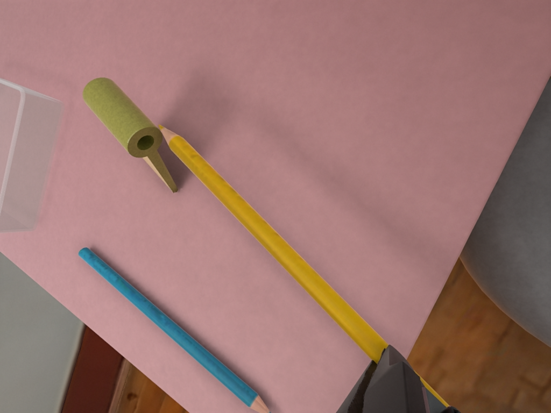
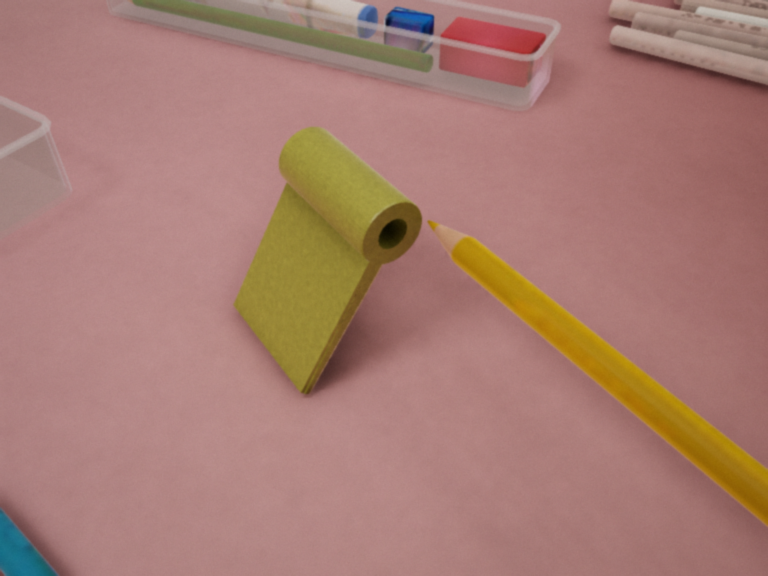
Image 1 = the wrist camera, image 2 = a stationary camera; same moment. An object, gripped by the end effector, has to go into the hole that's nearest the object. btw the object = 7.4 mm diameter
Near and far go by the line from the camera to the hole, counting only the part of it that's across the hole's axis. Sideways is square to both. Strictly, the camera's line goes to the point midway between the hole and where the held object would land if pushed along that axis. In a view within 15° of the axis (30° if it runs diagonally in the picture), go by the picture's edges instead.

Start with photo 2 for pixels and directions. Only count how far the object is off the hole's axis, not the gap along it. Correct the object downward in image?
Yes
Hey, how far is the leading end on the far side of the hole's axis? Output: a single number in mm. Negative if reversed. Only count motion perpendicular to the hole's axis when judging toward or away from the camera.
7
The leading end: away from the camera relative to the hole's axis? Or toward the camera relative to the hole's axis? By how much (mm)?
Away, 7 mm
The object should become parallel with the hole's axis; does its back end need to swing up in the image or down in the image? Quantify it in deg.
Down, 1°
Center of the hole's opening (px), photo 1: (145, 142)
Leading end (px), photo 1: (158, 125)
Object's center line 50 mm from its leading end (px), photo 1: (229, 197)
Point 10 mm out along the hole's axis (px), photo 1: (158, 156)
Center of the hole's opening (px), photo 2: (392, 234)
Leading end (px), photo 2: (428, 221)
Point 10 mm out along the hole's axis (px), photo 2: (418, 256)
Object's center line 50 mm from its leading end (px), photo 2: (580, 345)
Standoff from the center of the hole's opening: 0 mm
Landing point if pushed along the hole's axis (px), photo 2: (427, 220)
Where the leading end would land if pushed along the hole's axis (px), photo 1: (158, 124)
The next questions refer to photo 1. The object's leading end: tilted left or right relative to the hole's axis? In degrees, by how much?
0°
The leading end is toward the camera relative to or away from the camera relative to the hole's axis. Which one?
Toward
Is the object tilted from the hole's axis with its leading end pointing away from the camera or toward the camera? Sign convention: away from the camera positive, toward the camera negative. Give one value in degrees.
1
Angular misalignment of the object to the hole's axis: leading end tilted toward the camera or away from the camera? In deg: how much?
Away, 1°
